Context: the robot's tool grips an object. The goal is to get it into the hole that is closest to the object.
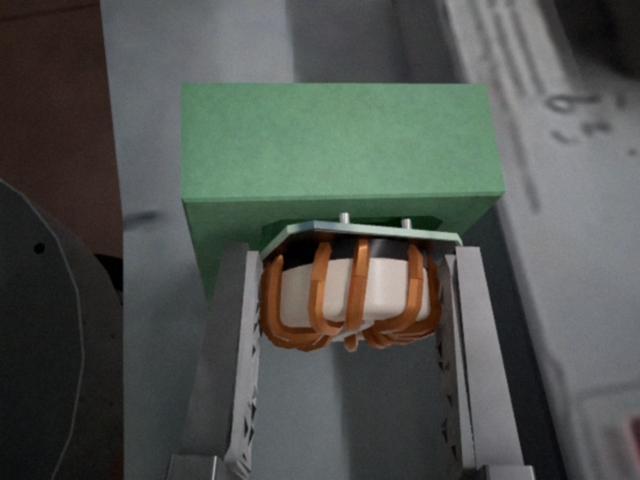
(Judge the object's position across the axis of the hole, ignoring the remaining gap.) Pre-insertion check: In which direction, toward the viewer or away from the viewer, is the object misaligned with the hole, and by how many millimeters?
Toward the viewer, 12 mm

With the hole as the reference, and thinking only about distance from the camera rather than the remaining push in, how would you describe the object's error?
Closer to the camera than the target

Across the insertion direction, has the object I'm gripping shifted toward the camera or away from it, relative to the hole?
It has shifted toward the camera.

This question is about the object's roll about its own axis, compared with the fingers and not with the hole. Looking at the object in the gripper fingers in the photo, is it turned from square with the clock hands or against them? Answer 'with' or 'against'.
with

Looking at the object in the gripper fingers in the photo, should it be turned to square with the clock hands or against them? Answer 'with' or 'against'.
against

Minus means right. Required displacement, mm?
1 mm

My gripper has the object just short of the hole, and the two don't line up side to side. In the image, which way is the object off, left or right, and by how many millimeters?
Right, 1 mm

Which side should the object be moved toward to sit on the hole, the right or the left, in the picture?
left

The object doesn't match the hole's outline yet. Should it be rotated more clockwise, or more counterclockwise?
It should be rotated more counterclockwise.

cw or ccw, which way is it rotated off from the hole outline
cw
